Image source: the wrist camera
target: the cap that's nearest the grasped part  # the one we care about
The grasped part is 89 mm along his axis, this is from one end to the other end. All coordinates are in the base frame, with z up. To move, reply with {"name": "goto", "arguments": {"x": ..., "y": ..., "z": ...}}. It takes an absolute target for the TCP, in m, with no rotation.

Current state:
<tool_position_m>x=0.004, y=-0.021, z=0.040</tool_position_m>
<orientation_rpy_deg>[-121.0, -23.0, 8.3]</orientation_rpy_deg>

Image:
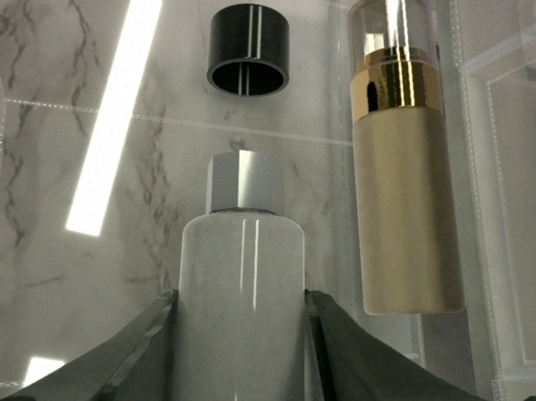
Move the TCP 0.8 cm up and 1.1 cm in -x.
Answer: {"name": "goto", "arguments": {"x": -0.007, "y": -0.021, "z": 0.048}}
